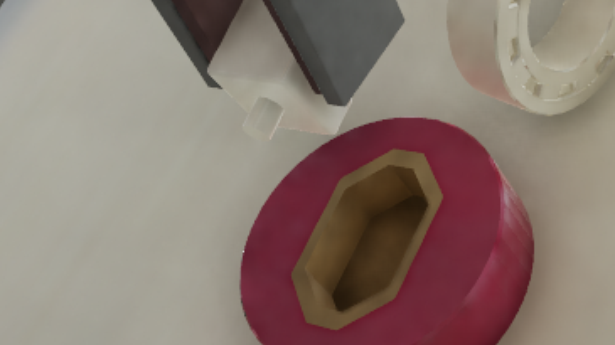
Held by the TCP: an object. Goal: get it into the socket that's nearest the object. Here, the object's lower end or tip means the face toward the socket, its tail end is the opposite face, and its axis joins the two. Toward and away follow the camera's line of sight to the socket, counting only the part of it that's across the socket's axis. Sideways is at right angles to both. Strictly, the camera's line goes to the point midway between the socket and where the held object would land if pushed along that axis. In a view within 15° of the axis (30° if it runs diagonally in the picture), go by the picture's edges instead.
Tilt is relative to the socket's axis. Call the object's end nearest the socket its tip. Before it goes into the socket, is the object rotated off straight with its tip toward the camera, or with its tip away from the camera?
It's rotated with its tip away from the camera.
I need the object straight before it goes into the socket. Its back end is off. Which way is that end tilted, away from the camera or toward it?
Toward the camera.
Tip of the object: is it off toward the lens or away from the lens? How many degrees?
Away from the lens, 2°
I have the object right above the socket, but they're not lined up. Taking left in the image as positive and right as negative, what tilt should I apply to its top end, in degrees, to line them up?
-3°
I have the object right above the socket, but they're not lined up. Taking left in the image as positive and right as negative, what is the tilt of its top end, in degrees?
3°
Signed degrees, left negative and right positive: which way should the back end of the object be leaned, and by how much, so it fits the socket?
+3°
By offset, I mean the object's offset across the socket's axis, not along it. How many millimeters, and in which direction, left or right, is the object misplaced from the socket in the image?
9.8 mm, right
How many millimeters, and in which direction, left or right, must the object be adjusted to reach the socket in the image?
9.8 mm, left
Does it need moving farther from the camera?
No.
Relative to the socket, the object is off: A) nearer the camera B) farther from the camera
B
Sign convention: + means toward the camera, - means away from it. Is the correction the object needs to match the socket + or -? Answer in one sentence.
The correction is +.
